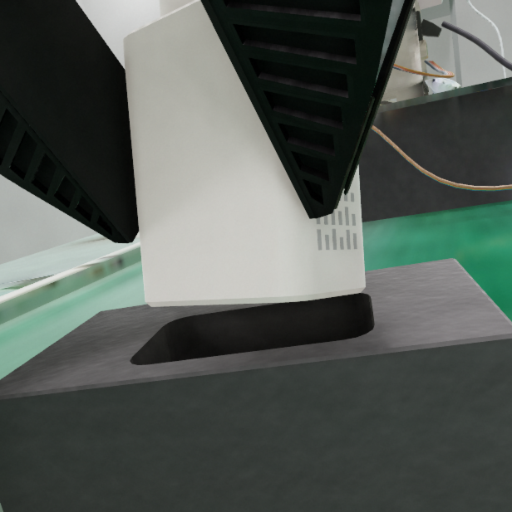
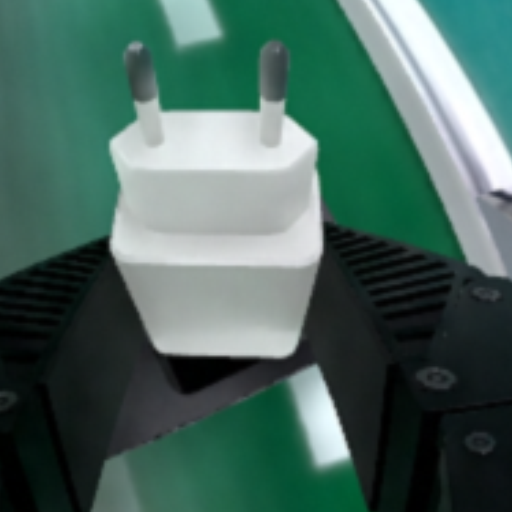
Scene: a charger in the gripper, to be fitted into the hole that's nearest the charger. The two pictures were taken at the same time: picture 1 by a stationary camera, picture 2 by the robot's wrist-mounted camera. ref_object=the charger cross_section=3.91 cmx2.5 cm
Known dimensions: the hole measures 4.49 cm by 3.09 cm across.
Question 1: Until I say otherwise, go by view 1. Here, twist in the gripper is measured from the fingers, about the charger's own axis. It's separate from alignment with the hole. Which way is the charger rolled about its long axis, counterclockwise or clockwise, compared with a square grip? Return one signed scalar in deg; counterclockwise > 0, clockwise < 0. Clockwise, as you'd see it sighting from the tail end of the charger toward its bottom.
-5
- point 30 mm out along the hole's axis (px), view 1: [225, 170]
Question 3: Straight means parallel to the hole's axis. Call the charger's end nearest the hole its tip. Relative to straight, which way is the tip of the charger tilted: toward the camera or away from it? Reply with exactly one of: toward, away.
toward
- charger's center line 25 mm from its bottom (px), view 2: [222, 271]
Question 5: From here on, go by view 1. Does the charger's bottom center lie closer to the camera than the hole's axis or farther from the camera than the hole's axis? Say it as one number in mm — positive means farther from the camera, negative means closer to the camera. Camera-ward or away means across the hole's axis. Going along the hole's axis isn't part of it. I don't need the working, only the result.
0.0
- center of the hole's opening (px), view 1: [256, 325]
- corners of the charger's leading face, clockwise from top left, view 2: [160, 272], [295, 275], [297, 359], [151, 354]
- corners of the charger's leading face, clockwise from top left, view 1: [136, 308], [219, 298], [374, 292], [301, 303]
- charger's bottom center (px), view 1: [252, 300]
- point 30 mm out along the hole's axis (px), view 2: [223, 295]
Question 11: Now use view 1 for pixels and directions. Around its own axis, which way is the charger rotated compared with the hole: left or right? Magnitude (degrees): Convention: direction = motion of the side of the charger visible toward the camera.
28° left
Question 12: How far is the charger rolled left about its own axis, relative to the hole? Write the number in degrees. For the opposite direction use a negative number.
28
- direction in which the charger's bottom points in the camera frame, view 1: [0.07, 0.99, 0.07]
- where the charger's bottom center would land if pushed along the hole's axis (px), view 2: [226, 317]
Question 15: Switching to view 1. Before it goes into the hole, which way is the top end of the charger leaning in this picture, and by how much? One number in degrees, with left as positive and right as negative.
-7°
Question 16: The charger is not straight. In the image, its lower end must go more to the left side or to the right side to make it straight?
right
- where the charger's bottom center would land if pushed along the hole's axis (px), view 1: [257, 325]
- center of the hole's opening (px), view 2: [225, 318]
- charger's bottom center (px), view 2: [225, 314]
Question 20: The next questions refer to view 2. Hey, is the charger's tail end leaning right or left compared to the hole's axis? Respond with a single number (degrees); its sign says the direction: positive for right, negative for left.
-1
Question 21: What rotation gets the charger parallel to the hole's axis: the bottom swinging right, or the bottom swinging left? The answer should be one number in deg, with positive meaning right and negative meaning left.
-1
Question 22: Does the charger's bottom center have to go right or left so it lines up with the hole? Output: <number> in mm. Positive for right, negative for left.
-0.2
